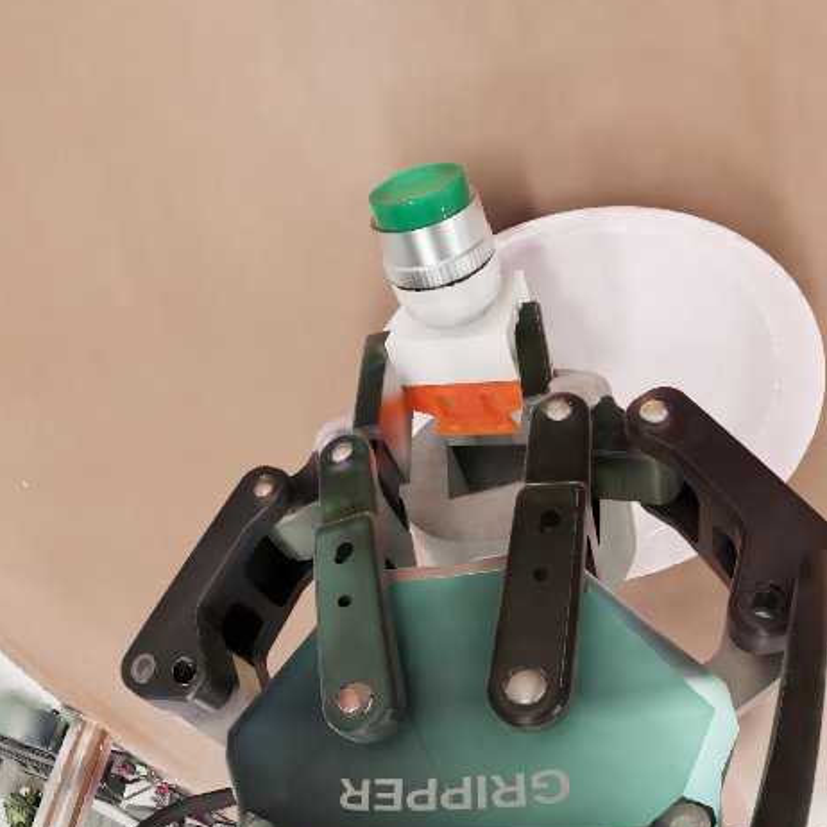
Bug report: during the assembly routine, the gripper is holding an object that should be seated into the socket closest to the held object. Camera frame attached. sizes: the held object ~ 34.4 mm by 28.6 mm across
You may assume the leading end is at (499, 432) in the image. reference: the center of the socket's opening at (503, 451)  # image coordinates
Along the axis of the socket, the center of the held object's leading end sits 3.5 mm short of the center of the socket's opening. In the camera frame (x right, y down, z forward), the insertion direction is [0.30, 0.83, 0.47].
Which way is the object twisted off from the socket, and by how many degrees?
Clockwise, 18°
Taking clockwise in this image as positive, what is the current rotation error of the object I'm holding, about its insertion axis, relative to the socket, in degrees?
+18°
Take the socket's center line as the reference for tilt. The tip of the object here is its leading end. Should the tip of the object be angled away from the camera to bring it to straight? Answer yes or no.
no
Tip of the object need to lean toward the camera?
Yes
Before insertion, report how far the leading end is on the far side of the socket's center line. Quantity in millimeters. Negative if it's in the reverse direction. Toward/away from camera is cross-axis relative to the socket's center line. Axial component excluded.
+5
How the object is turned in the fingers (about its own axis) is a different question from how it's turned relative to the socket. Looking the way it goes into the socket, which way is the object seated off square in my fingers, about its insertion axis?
Clockwise
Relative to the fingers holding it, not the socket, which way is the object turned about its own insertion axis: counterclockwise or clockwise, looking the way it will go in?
Clockwise
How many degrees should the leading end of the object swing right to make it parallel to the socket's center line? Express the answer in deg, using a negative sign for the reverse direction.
0
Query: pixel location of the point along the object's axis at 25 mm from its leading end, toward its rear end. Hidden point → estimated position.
(478, 371)
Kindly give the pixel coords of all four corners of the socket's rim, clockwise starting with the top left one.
(445, 435), (551, 406), (569, 468), (448, 499)
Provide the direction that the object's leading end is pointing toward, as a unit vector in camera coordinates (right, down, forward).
[0.27, 0.78, 0.56]
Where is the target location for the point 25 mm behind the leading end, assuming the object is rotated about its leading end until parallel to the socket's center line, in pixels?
(476, 366)
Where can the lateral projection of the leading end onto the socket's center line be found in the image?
(500, 442)
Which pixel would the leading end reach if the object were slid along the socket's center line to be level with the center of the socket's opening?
(501, 441)
